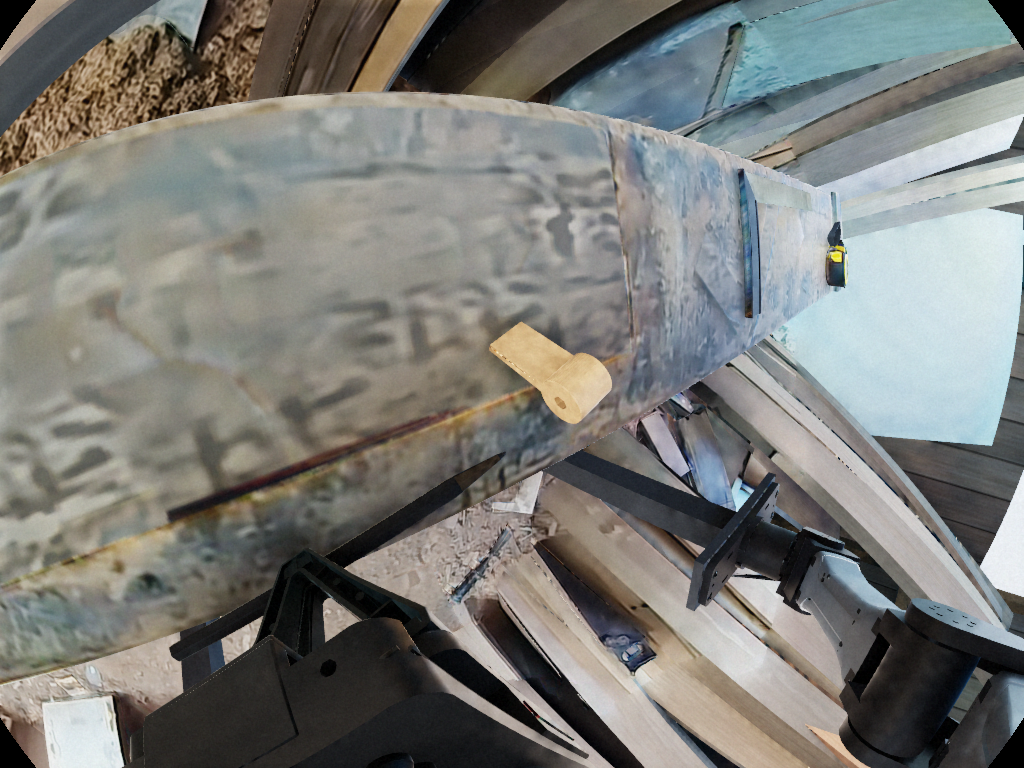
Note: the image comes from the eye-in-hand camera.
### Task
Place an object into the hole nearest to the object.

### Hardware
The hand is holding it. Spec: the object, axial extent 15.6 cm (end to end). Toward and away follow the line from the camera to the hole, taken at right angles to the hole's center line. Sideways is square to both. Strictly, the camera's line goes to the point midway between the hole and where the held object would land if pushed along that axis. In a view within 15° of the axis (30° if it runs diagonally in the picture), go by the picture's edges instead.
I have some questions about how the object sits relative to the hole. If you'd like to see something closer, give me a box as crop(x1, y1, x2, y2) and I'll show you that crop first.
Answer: crop(430, 330, 600, 500)
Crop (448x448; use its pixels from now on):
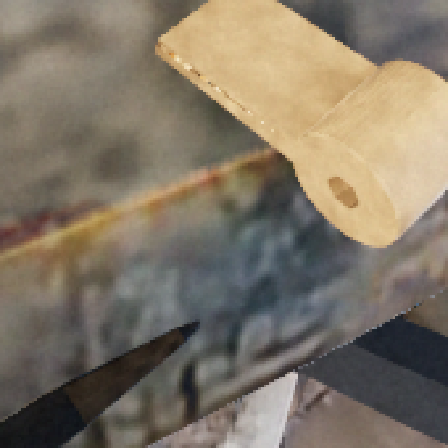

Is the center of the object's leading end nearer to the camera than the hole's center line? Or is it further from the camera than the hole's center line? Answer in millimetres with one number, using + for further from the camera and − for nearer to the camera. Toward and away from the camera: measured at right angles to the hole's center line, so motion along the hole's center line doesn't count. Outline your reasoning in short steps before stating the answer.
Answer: Leading end at [199, 322], hole at [343, 192]
Gap along the axis ≈ 29.1 mm
Pushed straight in, it lands at [343, 190]
Its miss has a component of 1.1 px nearer to the camera
Scale that way ≈ 3.24 px/mm
Offset = 1.1 / 3.24 = 0.3 mm
So: -0.3

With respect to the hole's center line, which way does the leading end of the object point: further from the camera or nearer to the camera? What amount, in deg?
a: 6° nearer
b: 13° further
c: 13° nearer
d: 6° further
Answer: a

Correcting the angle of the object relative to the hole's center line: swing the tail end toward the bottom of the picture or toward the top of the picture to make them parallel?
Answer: down
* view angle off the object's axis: 79°
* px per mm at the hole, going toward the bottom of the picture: 7.0
